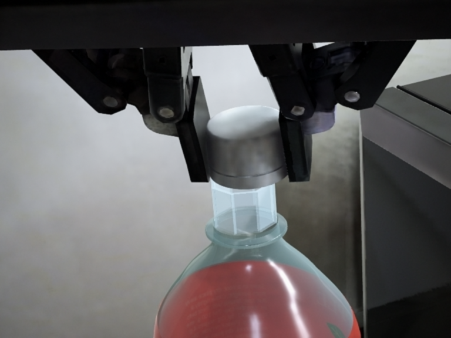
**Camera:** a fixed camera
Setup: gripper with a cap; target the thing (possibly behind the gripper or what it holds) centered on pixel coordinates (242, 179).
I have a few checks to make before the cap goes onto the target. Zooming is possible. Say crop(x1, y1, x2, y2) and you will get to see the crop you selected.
crop(210, 80, 340, 210)
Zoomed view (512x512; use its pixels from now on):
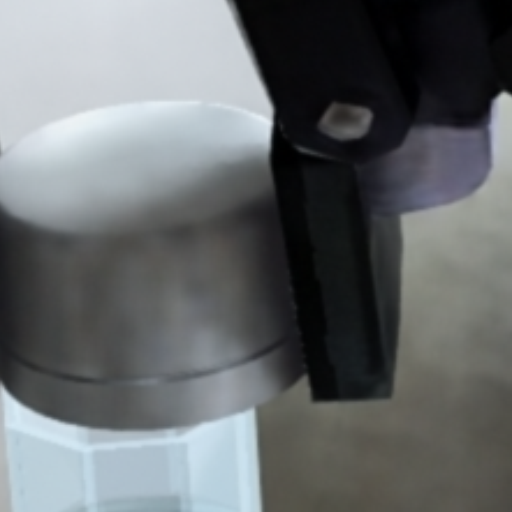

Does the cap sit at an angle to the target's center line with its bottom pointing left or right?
Right

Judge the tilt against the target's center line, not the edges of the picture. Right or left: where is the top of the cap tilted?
left

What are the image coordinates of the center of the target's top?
(127, 393)

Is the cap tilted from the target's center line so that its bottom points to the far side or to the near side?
Far side

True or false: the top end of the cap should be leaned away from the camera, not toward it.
True

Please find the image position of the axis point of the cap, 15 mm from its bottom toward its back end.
(144, 212)

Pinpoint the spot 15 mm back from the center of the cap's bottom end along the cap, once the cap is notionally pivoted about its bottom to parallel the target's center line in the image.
(148, 207)

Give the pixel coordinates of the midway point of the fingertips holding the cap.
(164, 326)

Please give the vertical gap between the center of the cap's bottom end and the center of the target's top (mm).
5.8

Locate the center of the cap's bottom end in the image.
(159, 352)

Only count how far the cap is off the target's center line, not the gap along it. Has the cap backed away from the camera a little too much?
No

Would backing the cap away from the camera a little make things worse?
No

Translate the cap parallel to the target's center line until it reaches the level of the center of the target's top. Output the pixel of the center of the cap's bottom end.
(162, 407)

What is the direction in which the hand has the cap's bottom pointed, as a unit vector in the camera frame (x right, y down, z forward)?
[0.11, 0.88, 0.47]
